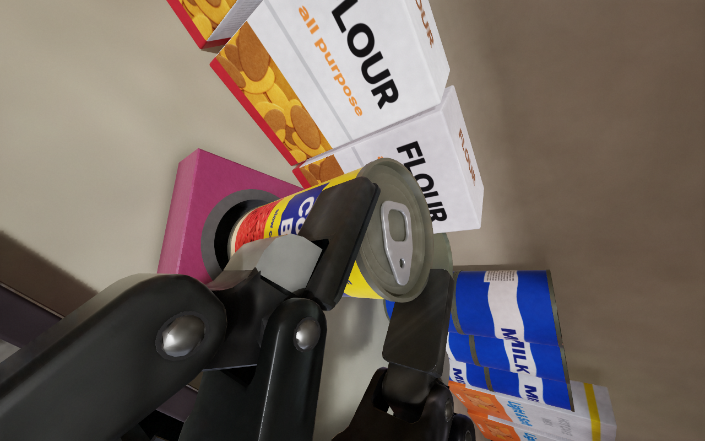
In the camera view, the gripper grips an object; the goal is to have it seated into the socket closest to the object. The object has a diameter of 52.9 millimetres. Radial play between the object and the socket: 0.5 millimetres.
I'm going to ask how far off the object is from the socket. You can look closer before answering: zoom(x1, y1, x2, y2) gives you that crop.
zoom(130, 71, 500, 441)
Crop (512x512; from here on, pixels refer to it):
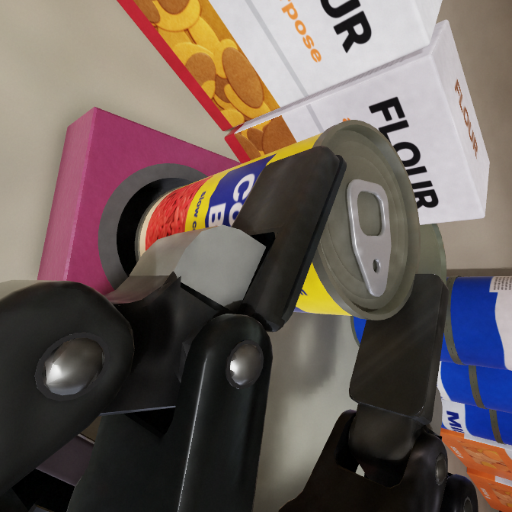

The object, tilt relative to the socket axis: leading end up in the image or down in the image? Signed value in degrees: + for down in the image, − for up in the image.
+1

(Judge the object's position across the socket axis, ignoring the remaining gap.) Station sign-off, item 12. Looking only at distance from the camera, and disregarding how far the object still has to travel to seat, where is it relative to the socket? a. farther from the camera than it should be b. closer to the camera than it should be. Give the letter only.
a

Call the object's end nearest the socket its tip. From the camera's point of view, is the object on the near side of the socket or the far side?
The far side.

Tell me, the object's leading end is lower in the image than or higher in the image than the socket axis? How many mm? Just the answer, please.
Lower, 3.7 mm

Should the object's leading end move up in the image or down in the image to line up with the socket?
Up
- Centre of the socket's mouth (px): (180, 238)
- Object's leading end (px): (196, 244)
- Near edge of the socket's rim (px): (116, 245)
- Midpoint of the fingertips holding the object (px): (367, 221)
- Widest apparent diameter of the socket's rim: 124 px
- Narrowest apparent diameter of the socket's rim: 112 px
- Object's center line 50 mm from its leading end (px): (271, 232)
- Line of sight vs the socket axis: 32 degrees
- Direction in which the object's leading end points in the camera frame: [-0.74, 0.15, 0.66]
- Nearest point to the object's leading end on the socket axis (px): (185, 237)
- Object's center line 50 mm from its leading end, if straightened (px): (279, 235)
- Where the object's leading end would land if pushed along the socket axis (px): (192, 245)
